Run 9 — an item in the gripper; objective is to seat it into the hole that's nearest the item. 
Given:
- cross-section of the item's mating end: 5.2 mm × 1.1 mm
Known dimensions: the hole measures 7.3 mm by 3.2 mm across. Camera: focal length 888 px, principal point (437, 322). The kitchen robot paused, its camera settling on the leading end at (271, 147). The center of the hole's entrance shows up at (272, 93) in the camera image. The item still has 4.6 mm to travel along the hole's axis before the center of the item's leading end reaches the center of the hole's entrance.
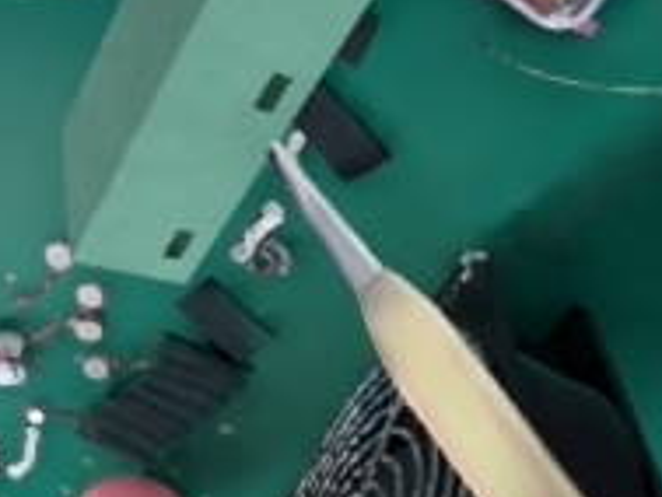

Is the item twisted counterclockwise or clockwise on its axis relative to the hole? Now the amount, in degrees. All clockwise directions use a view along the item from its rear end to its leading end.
Unclear from this view: somewhere between 25° clockwise and 5° counterclockwise. A closer look or another angle would help.
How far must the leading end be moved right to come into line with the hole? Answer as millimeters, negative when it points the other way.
2
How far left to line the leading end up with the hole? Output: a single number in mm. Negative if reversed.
-2
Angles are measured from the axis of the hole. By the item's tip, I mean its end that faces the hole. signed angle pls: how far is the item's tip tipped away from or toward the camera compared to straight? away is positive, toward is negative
-5°
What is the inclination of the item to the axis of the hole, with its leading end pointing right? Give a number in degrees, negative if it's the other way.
-17
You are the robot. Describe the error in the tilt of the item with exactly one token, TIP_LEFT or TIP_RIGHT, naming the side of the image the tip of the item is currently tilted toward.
TIP_LEFT
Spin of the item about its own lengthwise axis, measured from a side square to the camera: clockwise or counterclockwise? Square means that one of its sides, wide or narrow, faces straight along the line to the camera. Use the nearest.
counterclockwise
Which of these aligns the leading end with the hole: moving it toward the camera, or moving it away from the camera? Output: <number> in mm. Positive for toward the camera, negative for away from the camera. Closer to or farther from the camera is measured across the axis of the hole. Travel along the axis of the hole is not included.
6
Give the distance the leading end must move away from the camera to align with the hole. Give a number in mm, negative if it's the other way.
-6
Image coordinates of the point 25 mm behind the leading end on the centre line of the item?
(352, 257)
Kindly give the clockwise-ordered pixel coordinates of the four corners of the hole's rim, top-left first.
(274, 71), (293, 78), (271, 114), (252, 107)
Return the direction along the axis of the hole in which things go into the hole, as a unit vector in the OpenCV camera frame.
[-0.28, -0.78, 0.57]
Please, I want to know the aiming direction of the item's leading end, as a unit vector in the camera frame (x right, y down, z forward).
[-0.54, -0.71, 0.44]
